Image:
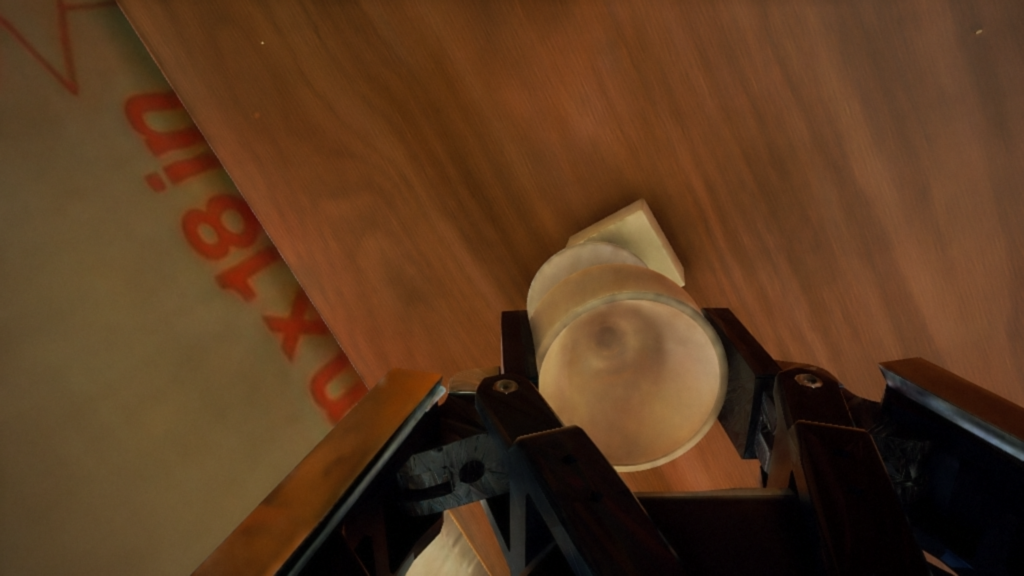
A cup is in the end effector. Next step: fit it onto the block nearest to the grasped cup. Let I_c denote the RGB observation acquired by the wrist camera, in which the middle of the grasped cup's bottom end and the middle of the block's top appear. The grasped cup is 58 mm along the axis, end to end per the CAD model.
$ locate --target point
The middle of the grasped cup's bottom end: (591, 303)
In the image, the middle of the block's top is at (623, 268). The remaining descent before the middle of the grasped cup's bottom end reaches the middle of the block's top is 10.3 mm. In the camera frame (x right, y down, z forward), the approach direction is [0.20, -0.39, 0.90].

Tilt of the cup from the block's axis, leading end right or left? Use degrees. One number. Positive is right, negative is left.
-13
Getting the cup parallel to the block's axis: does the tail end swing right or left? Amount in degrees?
left, 13°
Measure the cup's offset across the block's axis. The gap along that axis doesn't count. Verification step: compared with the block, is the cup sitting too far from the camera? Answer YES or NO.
YES
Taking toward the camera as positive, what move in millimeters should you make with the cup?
10 mm
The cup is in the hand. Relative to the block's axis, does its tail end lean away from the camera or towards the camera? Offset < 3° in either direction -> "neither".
towards
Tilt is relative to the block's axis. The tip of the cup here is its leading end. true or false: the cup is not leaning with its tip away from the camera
false
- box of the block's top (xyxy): [561, 208, 686, 323]
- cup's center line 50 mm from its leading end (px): (623, 372)
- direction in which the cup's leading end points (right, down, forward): [-0.03, -0.31, 0.95]
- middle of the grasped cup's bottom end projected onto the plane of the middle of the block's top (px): (594, 291)
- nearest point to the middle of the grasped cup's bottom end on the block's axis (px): (622, 280)
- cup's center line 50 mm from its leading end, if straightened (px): (573, 387)
